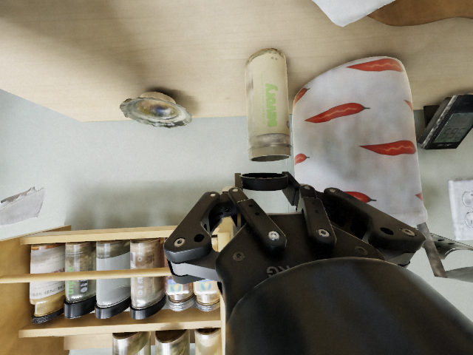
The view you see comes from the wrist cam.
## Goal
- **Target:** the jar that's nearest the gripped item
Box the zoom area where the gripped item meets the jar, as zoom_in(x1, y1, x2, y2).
zoom_in(210, 110, 320, 220)
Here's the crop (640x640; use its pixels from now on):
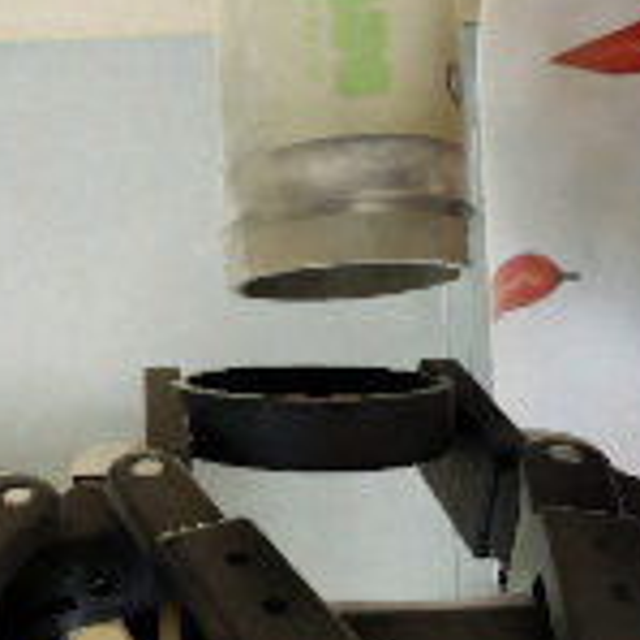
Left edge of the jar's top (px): (227, 292)
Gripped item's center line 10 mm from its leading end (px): (308, 433)
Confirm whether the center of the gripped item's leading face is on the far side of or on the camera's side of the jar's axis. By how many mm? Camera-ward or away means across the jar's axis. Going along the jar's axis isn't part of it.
Unclear from this view: somewhere between 7.0 mm to the camera's side and 14.0 mm to the far side. A closer look or another angle would help.
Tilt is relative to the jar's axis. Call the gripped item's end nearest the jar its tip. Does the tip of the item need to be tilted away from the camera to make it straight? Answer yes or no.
yes
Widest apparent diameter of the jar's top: 244 px
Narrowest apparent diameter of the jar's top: 38 px
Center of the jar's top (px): (346, 283)
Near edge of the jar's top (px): (348, 261)
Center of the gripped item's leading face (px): (309, 379)
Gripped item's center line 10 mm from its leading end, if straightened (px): (312, 434)
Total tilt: 11 degrees
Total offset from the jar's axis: 8.3 mm
